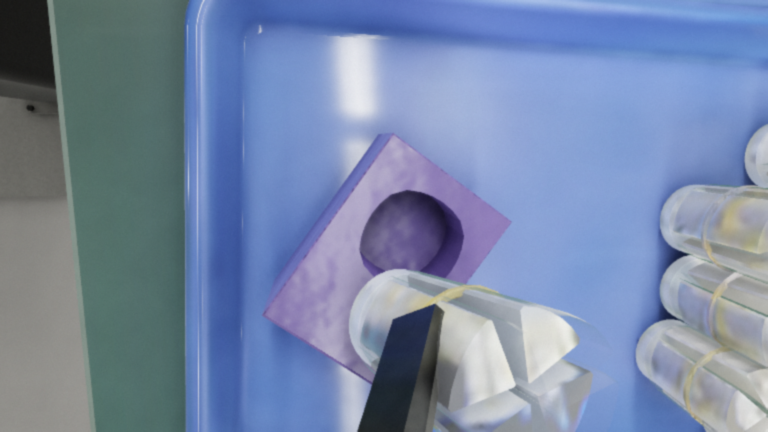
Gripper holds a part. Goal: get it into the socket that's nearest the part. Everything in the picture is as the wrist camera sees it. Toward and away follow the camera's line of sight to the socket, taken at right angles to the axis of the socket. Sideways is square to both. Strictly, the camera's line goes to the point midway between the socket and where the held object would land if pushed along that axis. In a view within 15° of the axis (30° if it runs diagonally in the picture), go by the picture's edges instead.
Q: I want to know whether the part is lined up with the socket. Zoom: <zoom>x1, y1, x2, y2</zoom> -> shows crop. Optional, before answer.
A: <zoom>280, 52, 660, 432</zoom>
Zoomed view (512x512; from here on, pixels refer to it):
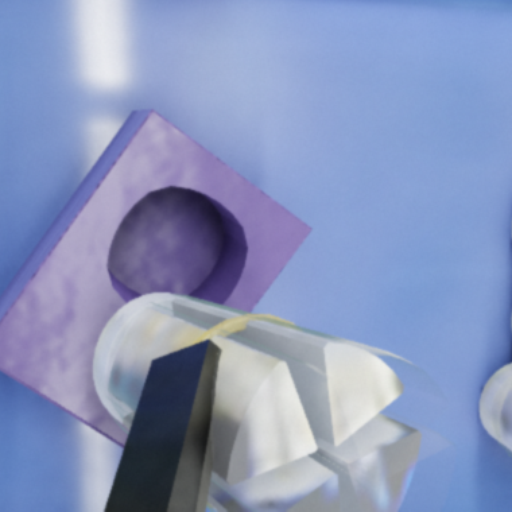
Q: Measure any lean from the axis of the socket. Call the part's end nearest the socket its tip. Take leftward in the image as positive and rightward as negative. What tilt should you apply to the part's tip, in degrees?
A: -19°
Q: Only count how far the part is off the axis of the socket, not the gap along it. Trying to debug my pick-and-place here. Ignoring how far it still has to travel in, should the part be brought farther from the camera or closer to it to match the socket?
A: Closer
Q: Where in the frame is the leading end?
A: [153, 358]
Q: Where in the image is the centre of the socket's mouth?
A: [178, 257]
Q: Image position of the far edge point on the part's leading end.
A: [181, 410]
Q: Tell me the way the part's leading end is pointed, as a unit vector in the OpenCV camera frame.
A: [-0.45, -0.08, 0.89]
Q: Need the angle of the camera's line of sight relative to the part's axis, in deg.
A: 32°
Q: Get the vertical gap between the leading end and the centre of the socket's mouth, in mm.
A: 22 mm
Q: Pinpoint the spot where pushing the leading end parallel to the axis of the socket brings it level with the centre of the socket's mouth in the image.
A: [143, 333]
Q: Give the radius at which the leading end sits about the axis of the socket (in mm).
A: 25 mm
